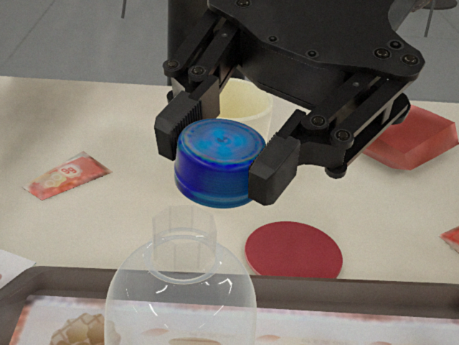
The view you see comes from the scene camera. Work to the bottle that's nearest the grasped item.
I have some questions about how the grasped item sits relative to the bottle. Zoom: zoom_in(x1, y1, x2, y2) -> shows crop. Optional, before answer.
zoom_in(120, 100, 340, 320)
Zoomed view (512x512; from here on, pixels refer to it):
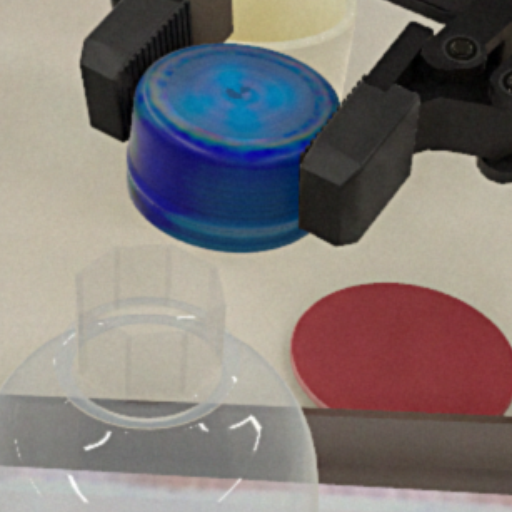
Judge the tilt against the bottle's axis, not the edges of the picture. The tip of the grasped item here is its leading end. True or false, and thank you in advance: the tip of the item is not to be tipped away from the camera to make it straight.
True
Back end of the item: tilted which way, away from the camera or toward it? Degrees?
Toward the camera, 3°
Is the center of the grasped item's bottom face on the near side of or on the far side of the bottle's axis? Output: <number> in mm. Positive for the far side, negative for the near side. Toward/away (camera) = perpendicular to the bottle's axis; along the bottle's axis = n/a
-5.3
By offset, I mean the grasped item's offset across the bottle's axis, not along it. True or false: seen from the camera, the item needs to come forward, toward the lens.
False
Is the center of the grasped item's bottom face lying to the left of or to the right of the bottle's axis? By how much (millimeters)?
Right, 11.8 mm
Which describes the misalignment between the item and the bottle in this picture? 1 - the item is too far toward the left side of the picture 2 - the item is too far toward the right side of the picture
2
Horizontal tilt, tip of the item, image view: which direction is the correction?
Right
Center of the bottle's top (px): (149, 289)
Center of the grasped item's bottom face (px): (228, 187)
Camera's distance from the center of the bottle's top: 21.9 cm
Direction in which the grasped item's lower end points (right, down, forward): [-0.12, 0.79, 0.60]
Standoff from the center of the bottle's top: 25.3 mm
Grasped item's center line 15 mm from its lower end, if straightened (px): (234, 103)
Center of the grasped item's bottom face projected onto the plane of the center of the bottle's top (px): (219, 313)
